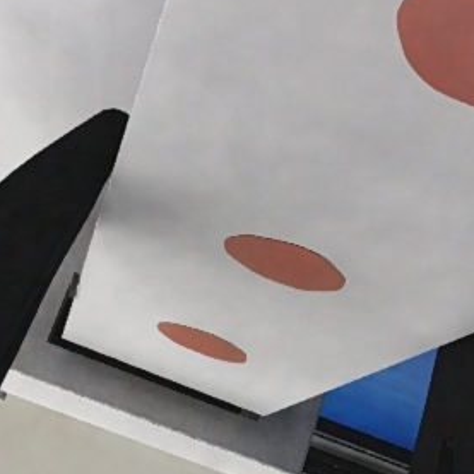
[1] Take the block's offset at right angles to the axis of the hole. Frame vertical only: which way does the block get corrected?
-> Toward the top
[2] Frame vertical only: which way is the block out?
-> Toward the bottom
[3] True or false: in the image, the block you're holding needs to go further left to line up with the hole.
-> True
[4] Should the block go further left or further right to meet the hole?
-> left
